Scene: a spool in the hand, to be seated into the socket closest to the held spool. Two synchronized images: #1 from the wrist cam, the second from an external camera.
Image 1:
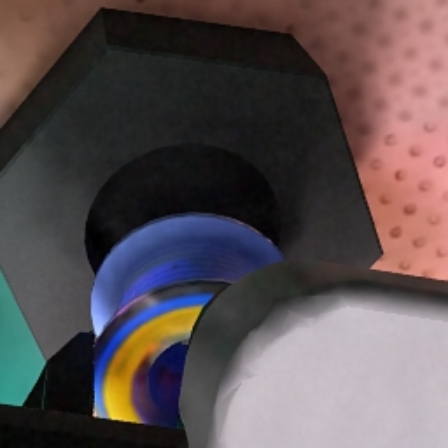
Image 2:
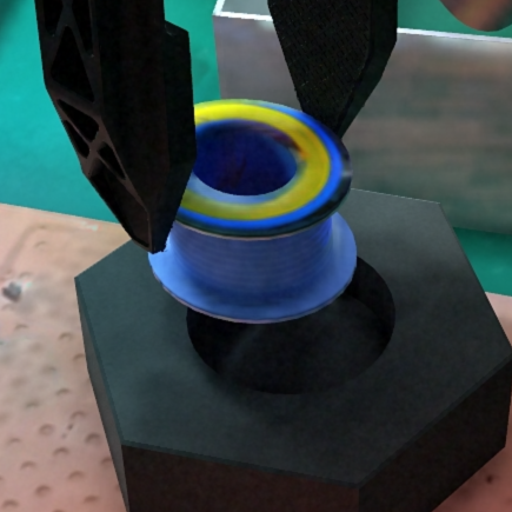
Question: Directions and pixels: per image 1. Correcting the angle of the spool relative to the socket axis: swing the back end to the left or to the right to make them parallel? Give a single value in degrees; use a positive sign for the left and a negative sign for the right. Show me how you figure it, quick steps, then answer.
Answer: Leading end at (193, 303)
10 mm back along its center line: (195, 332)
If it were straight, that would be at (201, 332)
The difference has a component of 5.6 px to the left
At about 4.98 px/mm, that's 5.6 / 4.98 = 1.1 mm
Its back end leans asin(1.1 / 10) = 6° that way, so its leading end points to the right
Answer: -6
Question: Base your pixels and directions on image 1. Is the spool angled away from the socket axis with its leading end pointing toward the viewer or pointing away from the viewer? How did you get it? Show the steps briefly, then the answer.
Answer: Leading end at (193, 303)
10 mm back along its center line: (195, 332)
If it were straight, that would be at (201, 332)
The difference has a component of 1.7 px toward the viewer
At about 4.21 px/mm, that's 1.7 / 4.21 = 0.4 mm
Its back end leans asin(0.4 / 10) = 2° that way, so its leading end points away from the viewer
Answer: Away
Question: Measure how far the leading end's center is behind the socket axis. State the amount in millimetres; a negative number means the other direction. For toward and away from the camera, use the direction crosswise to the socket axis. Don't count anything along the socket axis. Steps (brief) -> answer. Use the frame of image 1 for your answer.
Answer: Image 1: leading end at (193, 303), socket at (183, 233)
Image 2: leading end at (252, 252), socket at (291, 313)
Let g be the gap along the axis, d the offset away from image 1's camera, and s the offset to the right in image 1
s ≈ -1.7 mm
In image 1 it looks 14.5 mm out along the axis: 0.52 g + 0.86 d + 0.01 s = 14.5
In image 2 it looks -7.6 mm across the axis (right is positive): -0.93 d - 0.37 s = -7.6
Solving: g = 13.3 mm, d = 8.8 mm
Answer: +8.8
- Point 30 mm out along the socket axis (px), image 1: (205, 314)
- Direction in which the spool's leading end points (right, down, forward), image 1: [0.04, -0.29, 0.96]
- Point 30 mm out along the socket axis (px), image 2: (289, 208)
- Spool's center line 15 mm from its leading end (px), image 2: (256, 194)
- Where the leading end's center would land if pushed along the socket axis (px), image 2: (254, 297)
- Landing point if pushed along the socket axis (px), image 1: (184, 268)
